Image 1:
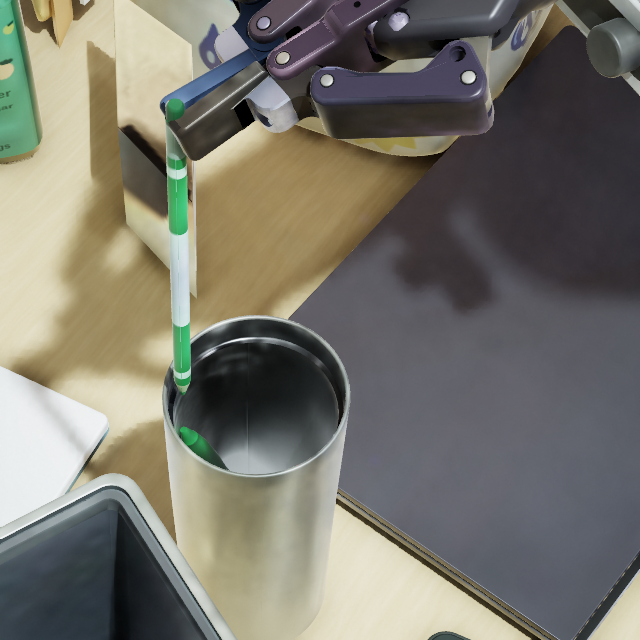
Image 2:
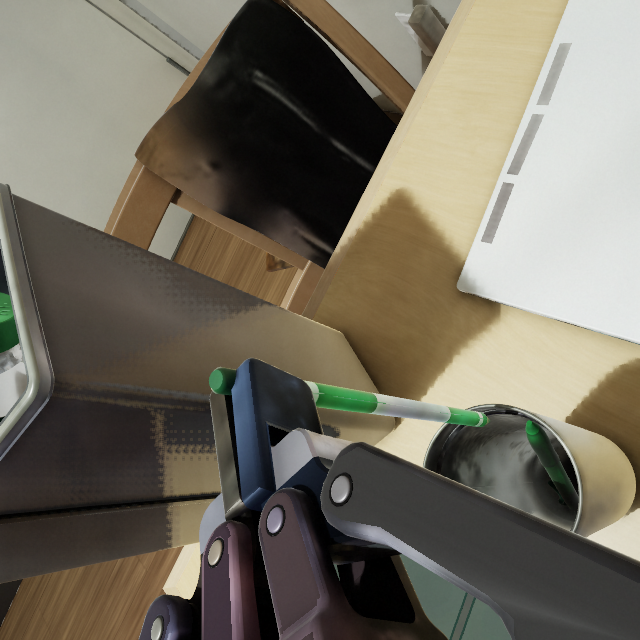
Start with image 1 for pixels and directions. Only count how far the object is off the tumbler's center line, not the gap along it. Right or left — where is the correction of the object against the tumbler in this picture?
Right
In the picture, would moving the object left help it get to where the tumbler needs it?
No
